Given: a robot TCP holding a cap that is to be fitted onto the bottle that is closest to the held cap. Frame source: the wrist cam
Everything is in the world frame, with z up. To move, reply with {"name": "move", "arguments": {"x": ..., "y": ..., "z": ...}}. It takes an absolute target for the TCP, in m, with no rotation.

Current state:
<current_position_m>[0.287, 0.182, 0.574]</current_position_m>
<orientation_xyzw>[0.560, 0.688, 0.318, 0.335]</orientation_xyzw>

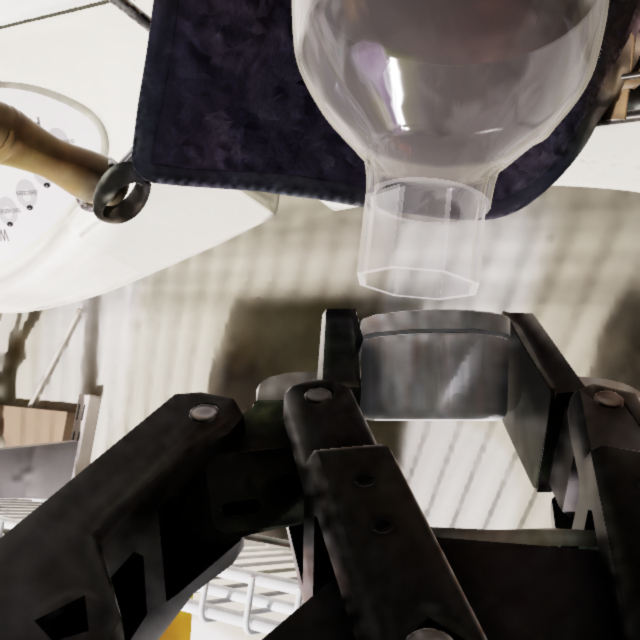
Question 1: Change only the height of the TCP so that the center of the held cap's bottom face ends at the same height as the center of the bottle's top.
{"name": "move", "arguments": {"x": 0.287, "y": 0.182, "z": 0.567}}

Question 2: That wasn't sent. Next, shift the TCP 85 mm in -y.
{"name": "move", "arguments": {"x": 0.287, "y": 0.097, "z": 0.574}}
